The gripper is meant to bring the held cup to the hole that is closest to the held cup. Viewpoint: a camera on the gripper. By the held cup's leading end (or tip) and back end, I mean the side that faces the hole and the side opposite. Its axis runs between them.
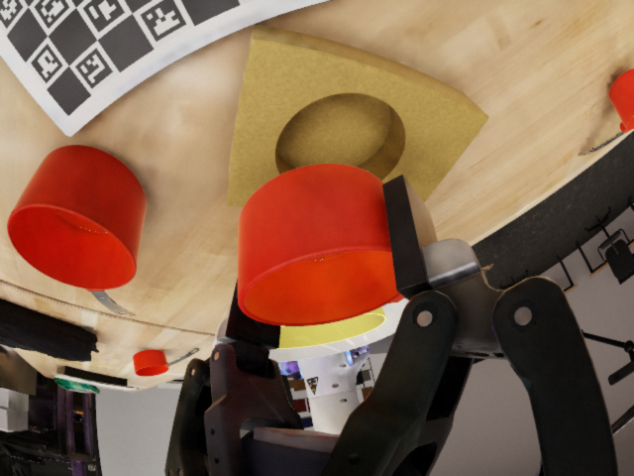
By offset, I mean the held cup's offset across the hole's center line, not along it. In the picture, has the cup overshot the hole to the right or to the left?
It has overshot to the left.
